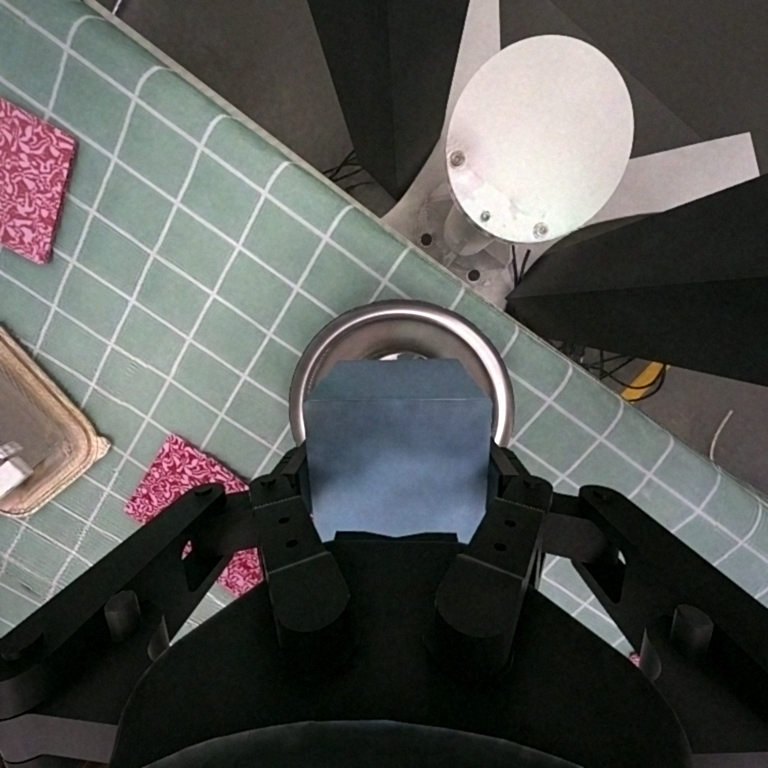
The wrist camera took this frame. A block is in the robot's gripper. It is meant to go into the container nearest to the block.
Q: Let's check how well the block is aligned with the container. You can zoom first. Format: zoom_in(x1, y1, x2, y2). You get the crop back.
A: zoom_in(280, 200, 650, 570)
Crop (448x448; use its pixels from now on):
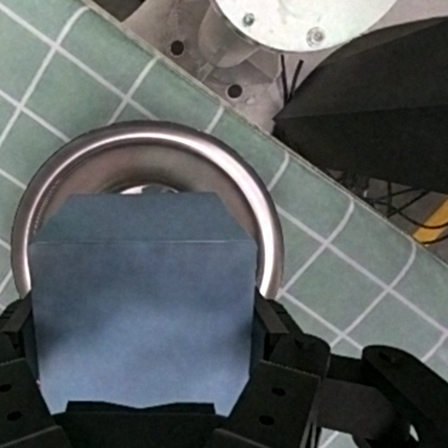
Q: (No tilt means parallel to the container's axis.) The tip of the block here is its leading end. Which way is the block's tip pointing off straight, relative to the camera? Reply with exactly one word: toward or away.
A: toward
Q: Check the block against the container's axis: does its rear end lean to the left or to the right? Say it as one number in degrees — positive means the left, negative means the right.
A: -0.9
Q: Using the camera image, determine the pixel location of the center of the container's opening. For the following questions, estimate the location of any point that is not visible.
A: (145, 261)
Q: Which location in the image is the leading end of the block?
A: (143, 265)
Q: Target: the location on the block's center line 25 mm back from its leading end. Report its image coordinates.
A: (143, 288)
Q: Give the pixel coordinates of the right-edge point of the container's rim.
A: (281, 267)
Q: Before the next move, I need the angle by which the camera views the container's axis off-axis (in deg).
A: 18.6 degrees
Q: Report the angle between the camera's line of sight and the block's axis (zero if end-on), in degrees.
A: 22.5 degrees
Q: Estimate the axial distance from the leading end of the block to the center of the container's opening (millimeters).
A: 6 mm
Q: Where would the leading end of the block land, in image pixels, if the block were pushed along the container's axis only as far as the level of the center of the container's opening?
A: (143, 261)
